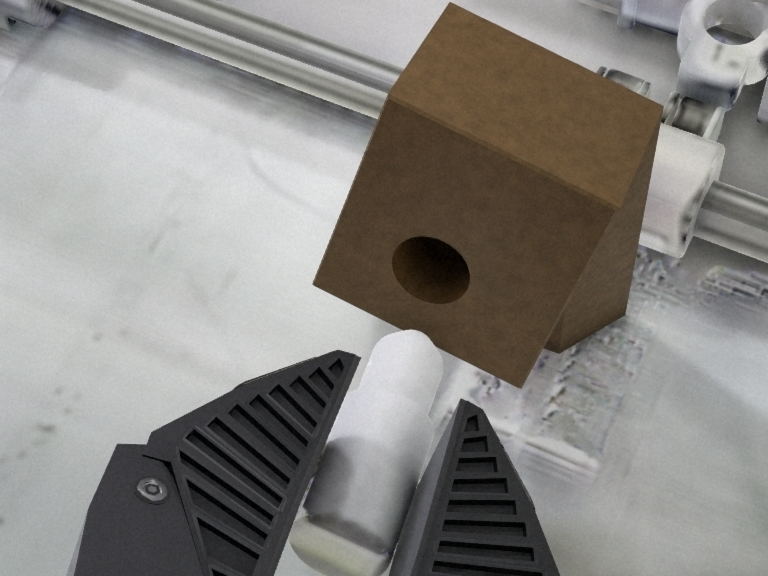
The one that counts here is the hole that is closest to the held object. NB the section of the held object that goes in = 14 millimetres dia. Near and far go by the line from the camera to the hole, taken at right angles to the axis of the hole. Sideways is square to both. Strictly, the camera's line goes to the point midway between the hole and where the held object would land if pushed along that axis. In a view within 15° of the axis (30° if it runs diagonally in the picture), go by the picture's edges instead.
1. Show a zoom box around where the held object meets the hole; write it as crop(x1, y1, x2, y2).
crop(200, 106, 670, 576)
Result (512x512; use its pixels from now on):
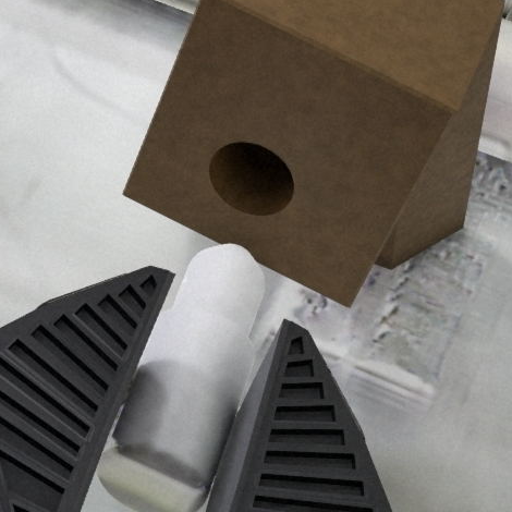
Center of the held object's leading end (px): (234, 255)
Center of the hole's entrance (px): (251, 179)
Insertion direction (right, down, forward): [0.33, -0.58, 0.75]
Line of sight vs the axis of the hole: 40.5 deg
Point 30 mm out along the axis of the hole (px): (195, 280)
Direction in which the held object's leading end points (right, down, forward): [0.27, -0.68, 0.68]
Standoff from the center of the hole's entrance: 15 mm
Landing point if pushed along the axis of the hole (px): (260, 207)
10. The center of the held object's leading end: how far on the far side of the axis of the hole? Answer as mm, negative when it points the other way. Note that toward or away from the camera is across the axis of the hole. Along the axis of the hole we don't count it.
+5
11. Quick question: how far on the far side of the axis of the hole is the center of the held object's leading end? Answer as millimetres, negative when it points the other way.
+5
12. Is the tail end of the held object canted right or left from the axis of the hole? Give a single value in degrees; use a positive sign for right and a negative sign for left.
+5.8
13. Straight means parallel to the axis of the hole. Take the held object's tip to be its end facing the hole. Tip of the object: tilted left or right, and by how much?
Left by 5.8°
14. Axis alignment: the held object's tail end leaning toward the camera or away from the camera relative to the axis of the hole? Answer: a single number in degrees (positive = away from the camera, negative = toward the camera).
+5.3
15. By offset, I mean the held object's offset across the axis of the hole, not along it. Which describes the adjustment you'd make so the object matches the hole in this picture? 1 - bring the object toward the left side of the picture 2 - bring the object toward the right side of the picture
1
